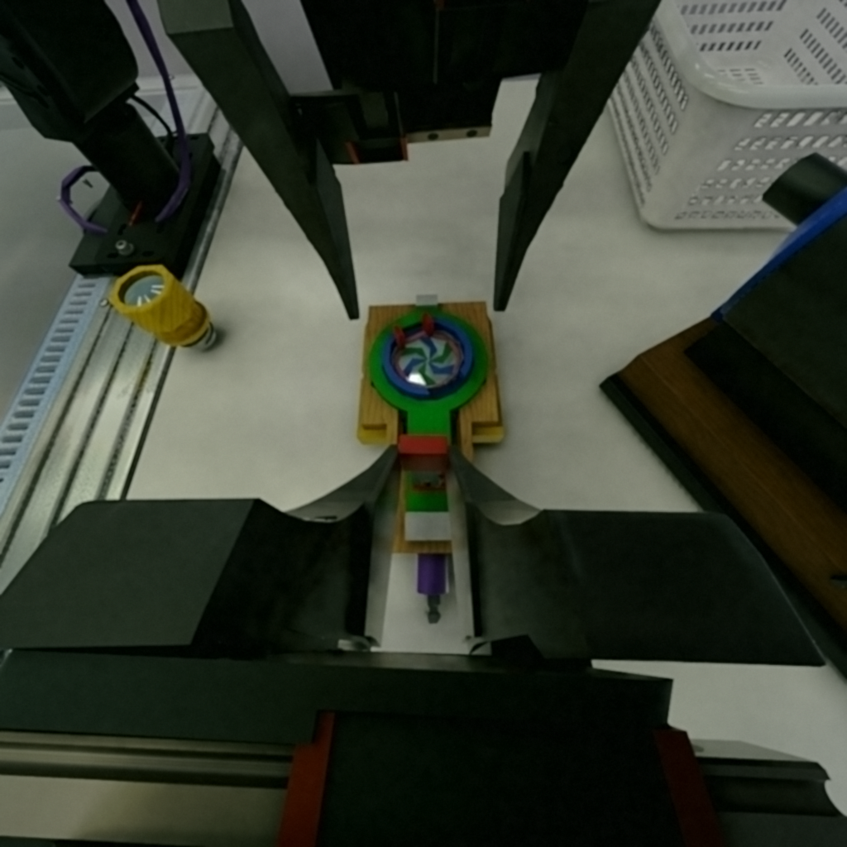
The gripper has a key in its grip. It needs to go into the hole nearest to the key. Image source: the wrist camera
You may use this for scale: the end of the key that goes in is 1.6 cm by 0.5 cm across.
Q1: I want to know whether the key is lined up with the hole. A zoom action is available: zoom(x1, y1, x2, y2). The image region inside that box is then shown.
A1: zoom(380, 420, 480, 520)
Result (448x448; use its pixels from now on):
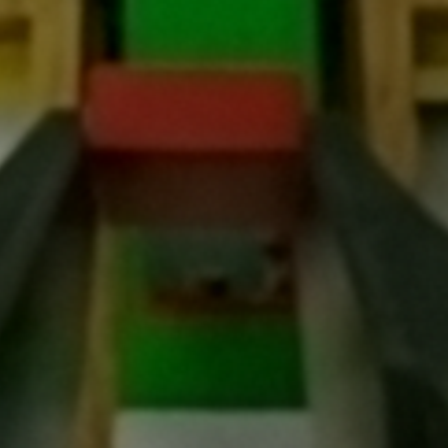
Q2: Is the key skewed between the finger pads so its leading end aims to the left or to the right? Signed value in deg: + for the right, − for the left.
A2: 0.0
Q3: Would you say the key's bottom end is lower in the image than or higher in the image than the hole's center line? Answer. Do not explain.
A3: lower
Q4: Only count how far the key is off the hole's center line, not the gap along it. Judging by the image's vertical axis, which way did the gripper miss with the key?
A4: Down
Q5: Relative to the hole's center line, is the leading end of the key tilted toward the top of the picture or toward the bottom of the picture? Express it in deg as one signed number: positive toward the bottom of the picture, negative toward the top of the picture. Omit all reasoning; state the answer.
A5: 10.1
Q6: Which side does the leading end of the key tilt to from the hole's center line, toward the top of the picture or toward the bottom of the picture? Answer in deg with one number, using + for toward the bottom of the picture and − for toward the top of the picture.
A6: 10.1
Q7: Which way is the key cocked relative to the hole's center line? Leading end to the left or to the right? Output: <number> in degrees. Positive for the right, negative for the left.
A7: -1.0
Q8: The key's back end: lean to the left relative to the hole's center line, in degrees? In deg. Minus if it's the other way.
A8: -1.0
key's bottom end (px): (206, 285)
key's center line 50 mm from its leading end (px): (197, 115)
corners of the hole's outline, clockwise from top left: (159, 252), (288, 249), (289, 298), (159, 300)
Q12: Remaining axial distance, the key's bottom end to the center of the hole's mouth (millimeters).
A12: Unclear when looking along the axis: roughly 0 to 7 mm. A look from the side would settle it.
